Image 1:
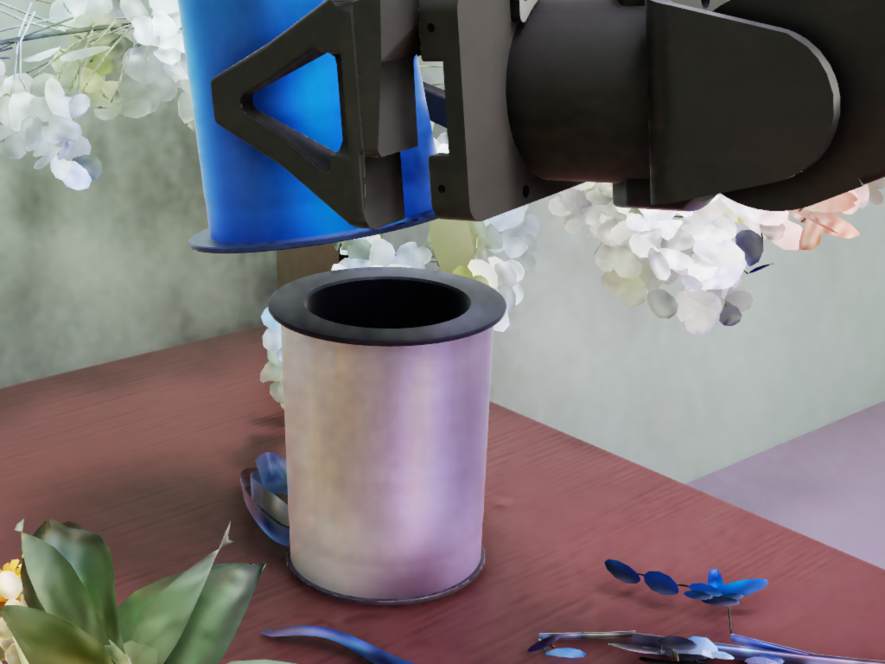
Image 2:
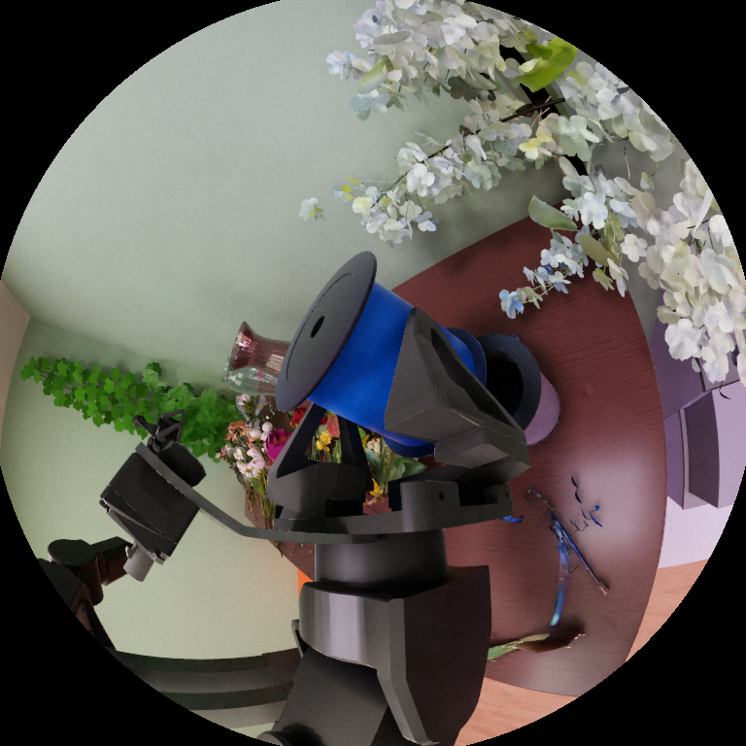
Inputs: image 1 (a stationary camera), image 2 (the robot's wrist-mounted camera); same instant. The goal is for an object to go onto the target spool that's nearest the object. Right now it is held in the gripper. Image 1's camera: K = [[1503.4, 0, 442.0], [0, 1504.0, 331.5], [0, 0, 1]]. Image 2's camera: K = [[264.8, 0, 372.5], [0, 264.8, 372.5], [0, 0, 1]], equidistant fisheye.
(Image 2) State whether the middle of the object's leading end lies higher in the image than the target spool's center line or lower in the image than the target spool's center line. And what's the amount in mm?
Lower, 14.5 mm
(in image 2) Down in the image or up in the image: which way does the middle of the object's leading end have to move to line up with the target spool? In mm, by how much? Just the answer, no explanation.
Up, 14.5 mm
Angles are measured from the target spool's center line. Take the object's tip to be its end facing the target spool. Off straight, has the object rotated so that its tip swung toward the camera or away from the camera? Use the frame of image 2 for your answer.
Toward the camera
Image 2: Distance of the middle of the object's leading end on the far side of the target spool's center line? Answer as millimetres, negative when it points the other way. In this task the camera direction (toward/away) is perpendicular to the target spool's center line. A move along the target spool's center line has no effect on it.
+23.8
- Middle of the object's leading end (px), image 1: (329, 222)
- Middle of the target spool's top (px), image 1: (387, 301)
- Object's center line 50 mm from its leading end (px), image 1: (304, 77)
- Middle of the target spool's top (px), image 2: (484, 389)
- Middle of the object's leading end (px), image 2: (426, 389)
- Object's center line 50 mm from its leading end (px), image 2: (369, 356)
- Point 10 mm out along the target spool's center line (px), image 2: (478, 386)
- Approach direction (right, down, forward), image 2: [0.76, 0.25, 0.59]
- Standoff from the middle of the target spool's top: 34.7 mm
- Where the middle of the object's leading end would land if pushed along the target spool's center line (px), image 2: (453, 398)
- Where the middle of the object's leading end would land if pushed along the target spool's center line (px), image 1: (329, 317)
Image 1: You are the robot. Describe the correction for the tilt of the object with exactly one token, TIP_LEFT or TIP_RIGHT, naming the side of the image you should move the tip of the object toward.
TIP_LEFT
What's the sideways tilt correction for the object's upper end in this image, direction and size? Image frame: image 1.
Right, 9°
